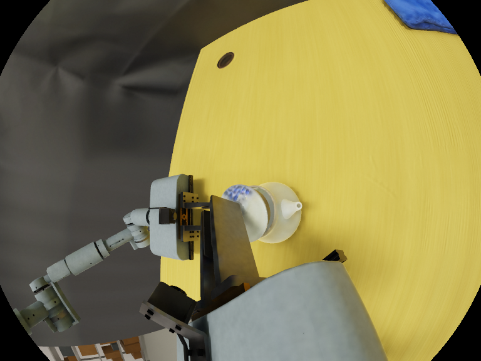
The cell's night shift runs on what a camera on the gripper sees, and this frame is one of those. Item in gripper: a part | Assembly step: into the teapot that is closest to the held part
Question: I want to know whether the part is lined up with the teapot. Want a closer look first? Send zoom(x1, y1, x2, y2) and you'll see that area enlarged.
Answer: zoom(190, 160, 290, 260)
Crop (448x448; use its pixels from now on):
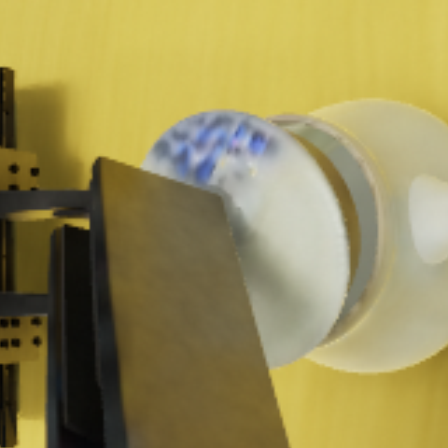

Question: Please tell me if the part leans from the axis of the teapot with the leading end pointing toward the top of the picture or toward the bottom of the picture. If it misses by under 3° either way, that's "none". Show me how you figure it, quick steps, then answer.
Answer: Leading end at [268, 229]
10 mm back along its center line: [244, 238]
If it were straight, that would be at [244, 228]
The difference has a component of 10.0 px toward the bottom of the picture
At about 4.17 px/mm, that's 10.0 / 4.17 = 2.4 mm
Its tail end leans asin(2.4 / 10) = 14° that way, so its leading end points toward the top of the picture
Final answer: Up

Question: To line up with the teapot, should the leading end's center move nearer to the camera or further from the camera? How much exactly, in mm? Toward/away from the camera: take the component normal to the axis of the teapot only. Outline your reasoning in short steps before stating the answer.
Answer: Leading end at [268, 229], teapot at [275, 232]
Gap along the axis ≈ 7.5 mm
Pushed straight in, it lands at [284, 230]
Its miss has a component of 8.3 px nearer to the camera
Scale that way ≈ 3.25 px/mm
Offset = 8.3 / 3.25 = 2.6 mm
Final answer: 2.6 mm further

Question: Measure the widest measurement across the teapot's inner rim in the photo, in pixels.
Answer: 223

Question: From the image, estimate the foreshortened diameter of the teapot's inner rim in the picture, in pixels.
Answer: 185

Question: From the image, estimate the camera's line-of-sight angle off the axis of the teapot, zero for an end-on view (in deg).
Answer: 33

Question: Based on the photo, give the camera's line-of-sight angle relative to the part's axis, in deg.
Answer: 36

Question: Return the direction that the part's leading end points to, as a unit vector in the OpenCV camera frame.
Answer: [0.60, -0.08, 0.80]
